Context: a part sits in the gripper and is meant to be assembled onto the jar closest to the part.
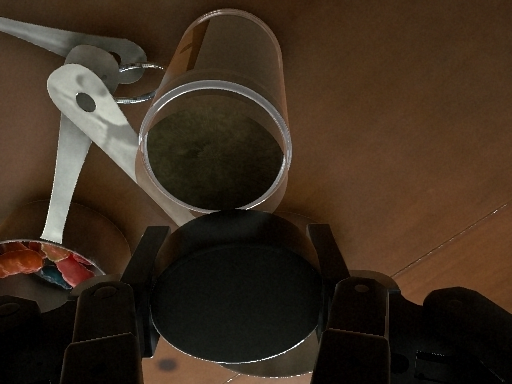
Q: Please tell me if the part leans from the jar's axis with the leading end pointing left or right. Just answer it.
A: Left

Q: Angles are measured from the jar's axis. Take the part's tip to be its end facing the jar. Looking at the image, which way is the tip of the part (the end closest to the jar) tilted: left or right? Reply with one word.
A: left

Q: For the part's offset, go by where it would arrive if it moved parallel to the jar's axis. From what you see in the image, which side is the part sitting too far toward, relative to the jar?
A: The right

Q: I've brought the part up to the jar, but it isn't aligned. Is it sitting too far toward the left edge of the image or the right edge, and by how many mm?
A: The right edge, 9.4 mm

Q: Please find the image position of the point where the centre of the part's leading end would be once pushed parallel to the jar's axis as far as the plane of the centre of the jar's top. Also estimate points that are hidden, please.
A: (240, 225)

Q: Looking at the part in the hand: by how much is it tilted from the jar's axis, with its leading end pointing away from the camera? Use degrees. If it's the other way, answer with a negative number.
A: 1

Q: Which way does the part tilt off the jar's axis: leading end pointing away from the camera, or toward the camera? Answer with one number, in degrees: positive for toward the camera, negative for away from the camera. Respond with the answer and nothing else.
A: -1

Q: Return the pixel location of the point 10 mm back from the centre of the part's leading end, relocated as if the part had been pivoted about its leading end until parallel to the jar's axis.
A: (235, 302)

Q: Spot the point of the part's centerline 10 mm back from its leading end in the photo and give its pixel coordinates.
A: (238, 302)

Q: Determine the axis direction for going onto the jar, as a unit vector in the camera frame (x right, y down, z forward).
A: [0.01, -0.58, 0.82]

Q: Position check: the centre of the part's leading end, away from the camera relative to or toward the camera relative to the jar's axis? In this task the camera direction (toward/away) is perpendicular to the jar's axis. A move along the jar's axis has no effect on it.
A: Away

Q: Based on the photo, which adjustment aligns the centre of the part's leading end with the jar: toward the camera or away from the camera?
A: Toward

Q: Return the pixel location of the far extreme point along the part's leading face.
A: (230, 328)

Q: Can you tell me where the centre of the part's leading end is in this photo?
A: (237, 274)

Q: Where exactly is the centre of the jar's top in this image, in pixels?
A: (214, 157)

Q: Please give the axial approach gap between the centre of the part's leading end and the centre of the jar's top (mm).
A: 20.8 mm

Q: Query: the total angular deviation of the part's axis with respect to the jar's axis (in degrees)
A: 5 degrees
